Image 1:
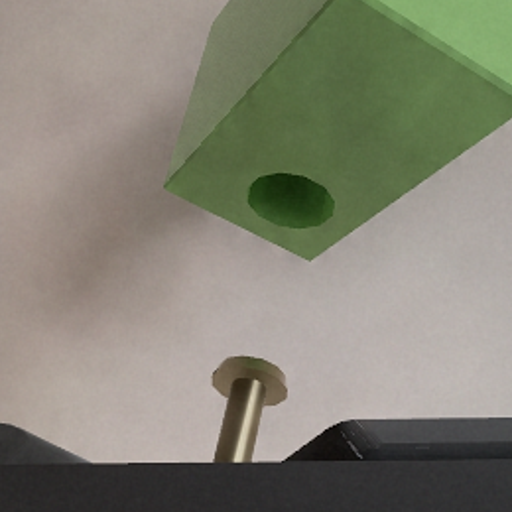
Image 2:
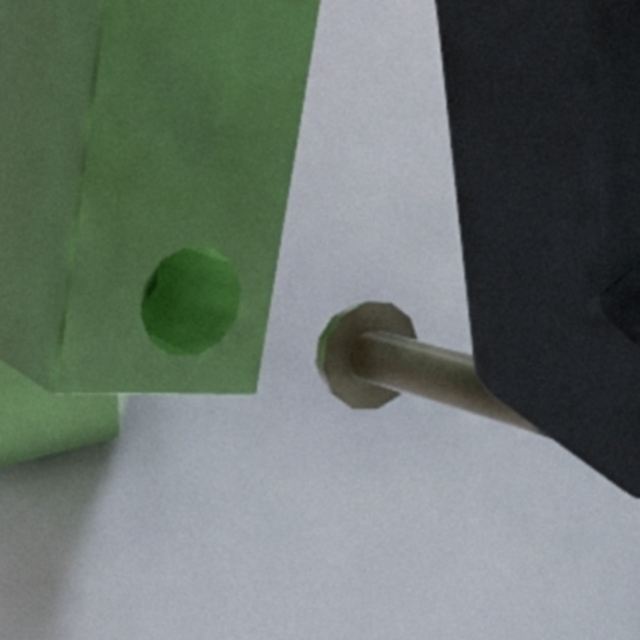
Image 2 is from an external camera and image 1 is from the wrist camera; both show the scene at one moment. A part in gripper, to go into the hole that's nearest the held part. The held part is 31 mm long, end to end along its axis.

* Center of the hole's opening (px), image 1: [290, 202]
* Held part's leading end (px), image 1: [253, 367]
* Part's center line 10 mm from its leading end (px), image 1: [238, 434]
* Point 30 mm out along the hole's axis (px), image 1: [250, 382]
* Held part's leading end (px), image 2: [350, 350]
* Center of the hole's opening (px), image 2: [191, 301]
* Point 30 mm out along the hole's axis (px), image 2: [363, 369]
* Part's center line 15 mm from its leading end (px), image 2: [467, 382]
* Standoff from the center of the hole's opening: 28.7 mm
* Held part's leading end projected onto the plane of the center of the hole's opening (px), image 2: [188, 289]
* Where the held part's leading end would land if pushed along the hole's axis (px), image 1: [291, 195]
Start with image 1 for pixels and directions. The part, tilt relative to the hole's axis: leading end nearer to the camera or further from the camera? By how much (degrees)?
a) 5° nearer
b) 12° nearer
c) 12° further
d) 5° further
d
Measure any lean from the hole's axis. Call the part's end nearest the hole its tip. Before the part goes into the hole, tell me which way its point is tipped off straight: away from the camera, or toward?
Away
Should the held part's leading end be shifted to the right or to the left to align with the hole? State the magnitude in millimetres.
0.0 mm
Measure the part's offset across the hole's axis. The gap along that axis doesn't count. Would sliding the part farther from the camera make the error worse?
No
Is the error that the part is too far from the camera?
No
